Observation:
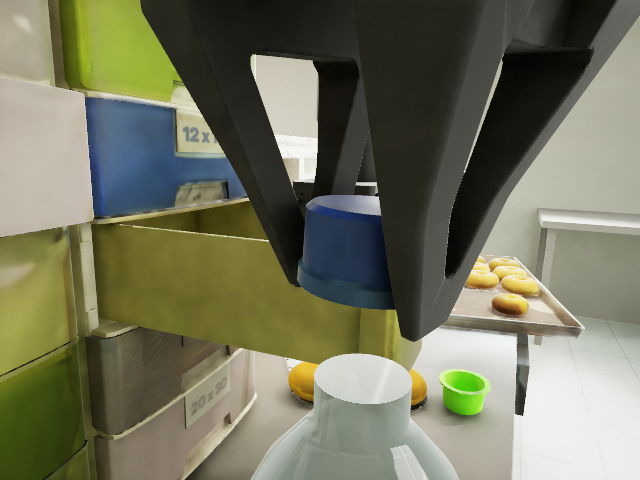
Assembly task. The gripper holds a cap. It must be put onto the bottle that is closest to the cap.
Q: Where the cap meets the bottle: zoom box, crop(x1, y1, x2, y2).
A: crop(240, 140, 550, 450)
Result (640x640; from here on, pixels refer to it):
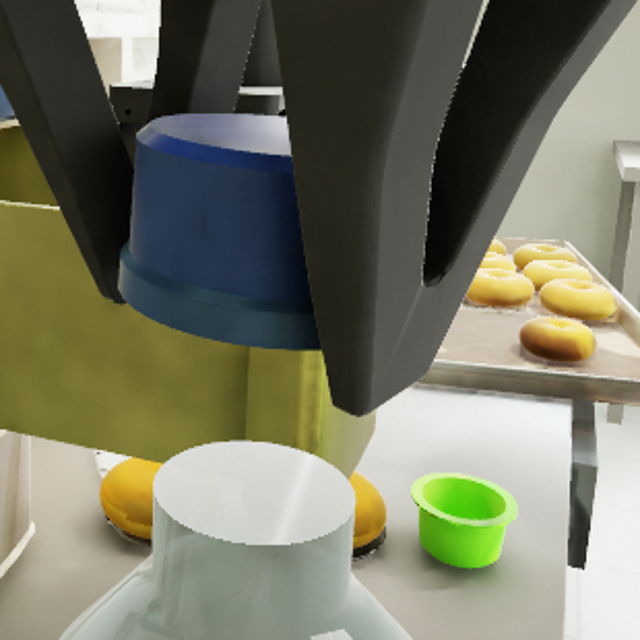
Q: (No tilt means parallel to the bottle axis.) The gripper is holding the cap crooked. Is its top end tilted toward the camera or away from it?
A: toward
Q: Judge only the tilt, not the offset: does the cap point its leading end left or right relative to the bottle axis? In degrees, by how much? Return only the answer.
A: 3° left
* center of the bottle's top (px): [253, 487]
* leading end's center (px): [261, 293]
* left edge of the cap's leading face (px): [120, 277]
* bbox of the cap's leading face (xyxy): [118, 250, 408, 349]
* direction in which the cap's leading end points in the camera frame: [-0.07, 0.97, 0.24]
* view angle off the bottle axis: 61°
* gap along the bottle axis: 26 mm
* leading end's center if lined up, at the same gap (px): [262, 292]
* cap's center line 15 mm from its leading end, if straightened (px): [266, 173]
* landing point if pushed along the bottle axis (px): [252, 488]
